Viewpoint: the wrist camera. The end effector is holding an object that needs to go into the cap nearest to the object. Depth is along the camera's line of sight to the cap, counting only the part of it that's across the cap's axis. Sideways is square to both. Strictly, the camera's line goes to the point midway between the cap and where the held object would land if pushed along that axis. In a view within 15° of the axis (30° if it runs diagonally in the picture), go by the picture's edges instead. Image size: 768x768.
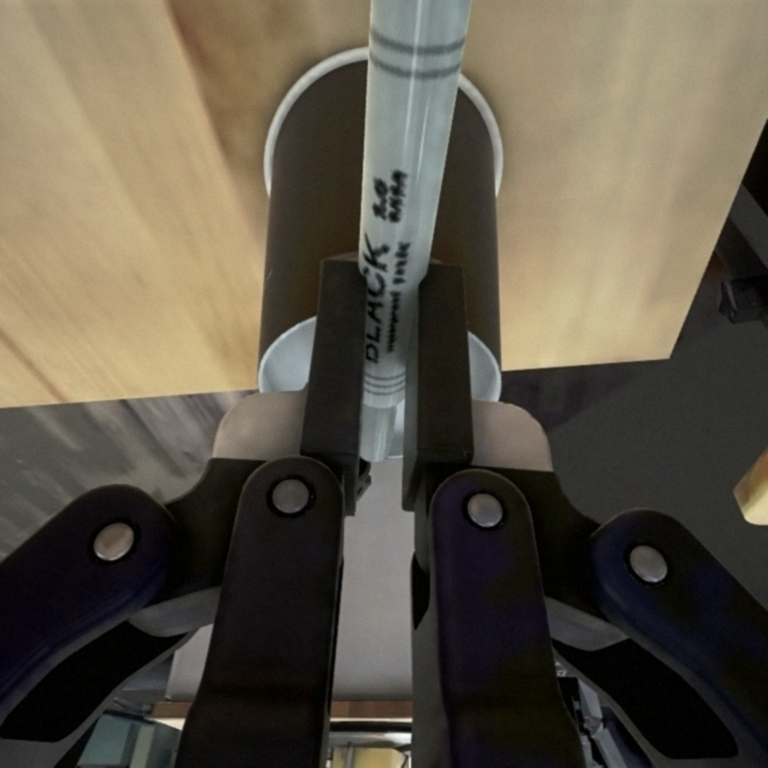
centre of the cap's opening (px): [349, 460]
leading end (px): [373, 446]
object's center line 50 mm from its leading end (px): [388, 309]
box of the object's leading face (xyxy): [356, 431, 391, 462]
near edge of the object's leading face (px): [365, 460]
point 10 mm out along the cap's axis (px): [362, 441]
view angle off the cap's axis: 36.4°
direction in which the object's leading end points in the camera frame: [-0.07, 0.59, 0.80]
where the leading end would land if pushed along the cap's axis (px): [358, 468]
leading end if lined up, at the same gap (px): [364, 439]
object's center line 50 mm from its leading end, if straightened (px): [469, 310]
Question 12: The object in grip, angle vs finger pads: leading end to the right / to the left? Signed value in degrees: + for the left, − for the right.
-0.2
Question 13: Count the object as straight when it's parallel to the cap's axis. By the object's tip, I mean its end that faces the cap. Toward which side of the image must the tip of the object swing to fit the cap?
Left
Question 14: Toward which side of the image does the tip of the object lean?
Right
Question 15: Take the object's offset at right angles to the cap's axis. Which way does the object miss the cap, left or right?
right
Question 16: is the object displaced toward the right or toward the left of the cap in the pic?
toward the right
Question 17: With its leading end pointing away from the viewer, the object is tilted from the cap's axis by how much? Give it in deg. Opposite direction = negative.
12.2
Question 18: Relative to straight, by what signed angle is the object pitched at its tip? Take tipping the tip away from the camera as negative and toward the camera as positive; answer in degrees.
-12.2°
